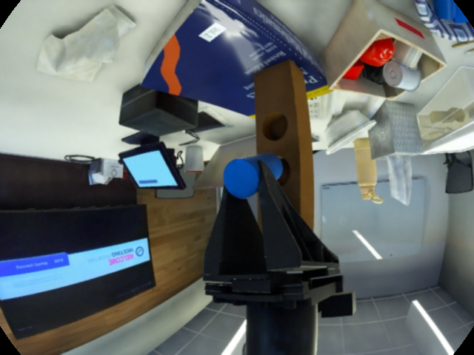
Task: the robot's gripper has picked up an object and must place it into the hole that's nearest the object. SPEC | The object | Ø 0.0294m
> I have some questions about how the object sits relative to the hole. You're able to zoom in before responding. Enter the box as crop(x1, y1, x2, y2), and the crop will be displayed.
crop(180, 100, 310, 230)
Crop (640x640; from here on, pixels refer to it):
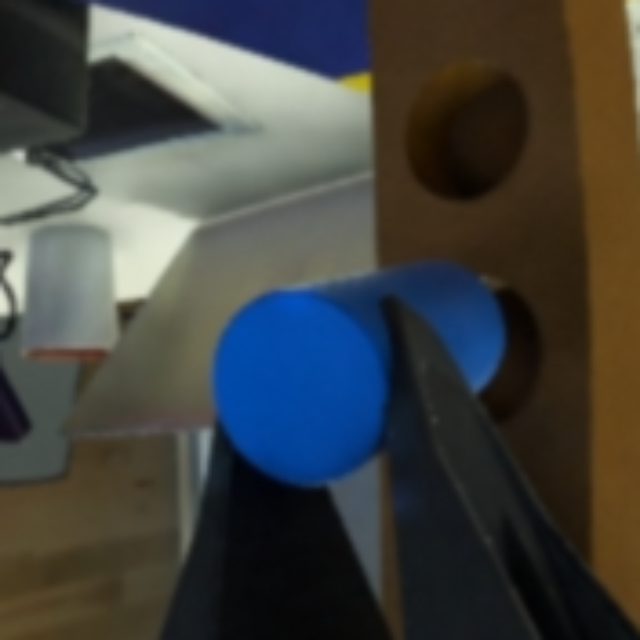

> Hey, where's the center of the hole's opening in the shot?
(473, 353)

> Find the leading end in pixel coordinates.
(435, 332)

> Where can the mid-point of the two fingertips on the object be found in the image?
(330, 345)

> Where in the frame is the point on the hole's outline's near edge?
(540, 362)

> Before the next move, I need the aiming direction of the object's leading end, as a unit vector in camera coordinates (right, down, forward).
[0.49, -0.19, 0.85]

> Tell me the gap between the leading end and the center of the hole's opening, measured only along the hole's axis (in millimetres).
20 mm

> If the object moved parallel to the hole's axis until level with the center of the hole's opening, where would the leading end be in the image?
(488, 339)

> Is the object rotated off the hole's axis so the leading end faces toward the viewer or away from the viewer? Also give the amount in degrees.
Away, 16°

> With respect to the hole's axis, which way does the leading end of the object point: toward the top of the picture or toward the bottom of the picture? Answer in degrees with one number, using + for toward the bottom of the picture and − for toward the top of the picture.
-11

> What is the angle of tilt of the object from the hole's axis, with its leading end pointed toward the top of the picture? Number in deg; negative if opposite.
+11

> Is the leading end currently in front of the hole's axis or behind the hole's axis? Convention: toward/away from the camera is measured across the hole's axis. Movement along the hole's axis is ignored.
In front

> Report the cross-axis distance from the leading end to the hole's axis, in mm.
5 mm
